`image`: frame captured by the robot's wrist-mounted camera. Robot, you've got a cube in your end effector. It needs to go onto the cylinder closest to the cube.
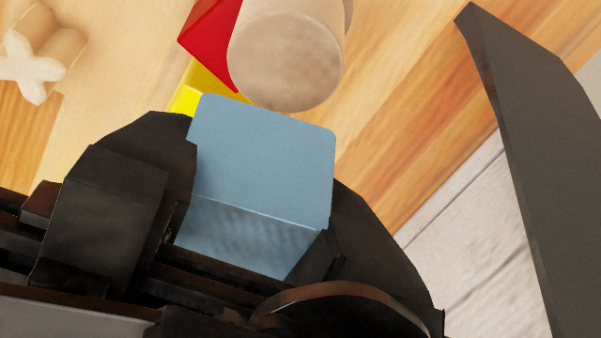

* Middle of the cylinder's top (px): (284, 67)
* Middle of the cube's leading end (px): (253, 155)
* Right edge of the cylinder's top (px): (342, 78)
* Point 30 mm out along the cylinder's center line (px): (271, 141)
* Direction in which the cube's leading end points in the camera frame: [0.09, -0.70, 0.71]
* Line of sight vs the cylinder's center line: 30°
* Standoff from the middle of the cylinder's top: 19 mm
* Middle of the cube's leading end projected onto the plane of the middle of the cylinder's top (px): (263, 110)

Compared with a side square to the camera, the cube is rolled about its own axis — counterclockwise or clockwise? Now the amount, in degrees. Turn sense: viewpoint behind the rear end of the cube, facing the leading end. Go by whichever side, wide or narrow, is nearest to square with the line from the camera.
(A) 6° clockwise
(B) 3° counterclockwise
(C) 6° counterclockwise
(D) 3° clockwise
A

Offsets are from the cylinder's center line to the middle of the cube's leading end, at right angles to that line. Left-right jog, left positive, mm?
-3 mm

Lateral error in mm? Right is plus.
-3 mm

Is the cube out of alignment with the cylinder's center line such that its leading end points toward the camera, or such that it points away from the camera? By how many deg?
Toward, 6°

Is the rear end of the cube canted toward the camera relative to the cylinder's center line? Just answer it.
No

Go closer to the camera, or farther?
Closer.

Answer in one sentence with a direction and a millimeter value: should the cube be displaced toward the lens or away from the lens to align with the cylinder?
It should be displaced 14 mm toward the lens.

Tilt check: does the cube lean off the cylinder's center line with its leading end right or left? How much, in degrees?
0°

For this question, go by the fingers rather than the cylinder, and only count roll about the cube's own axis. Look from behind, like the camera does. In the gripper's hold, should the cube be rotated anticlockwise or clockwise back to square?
It should be rotated clockwise by 6 degrees.

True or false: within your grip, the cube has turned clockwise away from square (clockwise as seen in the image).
False
